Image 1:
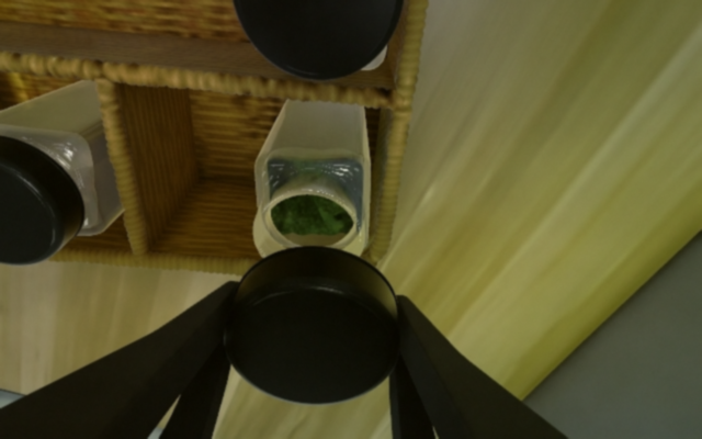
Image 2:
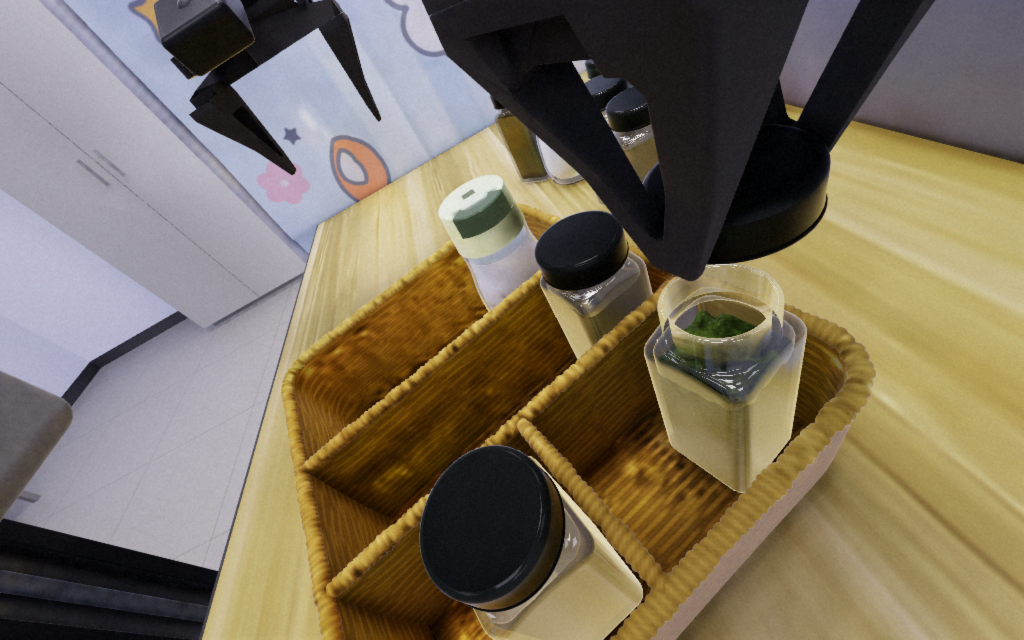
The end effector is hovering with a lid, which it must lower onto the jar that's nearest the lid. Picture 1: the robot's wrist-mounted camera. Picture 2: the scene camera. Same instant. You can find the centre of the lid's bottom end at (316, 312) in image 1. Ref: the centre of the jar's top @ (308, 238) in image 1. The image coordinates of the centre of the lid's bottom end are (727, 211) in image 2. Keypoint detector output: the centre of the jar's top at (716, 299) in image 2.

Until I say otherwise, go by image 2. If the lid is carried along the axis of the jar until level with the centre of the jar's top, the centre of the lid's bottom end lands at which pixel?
(731, 291)
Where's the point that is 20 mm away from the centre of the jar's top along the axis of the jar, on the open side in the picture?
(712, 254)
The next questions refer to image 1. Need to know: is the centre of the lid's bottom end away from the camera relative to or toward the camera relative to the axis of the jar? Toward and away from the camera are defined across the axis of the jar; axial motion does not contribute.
Away
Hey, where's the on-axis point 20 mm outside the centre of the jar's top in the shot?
(302, 276)
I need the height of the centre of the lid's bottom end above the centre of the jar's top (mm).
33 mm
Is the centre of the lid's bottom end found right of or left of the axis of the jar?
Right
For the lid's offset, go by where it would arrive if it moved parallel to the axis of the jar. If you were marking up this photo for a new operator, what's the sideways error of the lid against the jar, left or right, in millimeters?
Right, 5 mm
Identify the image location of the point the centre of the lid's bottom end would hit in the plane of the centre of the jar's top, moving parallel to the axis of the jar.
(324, 244)
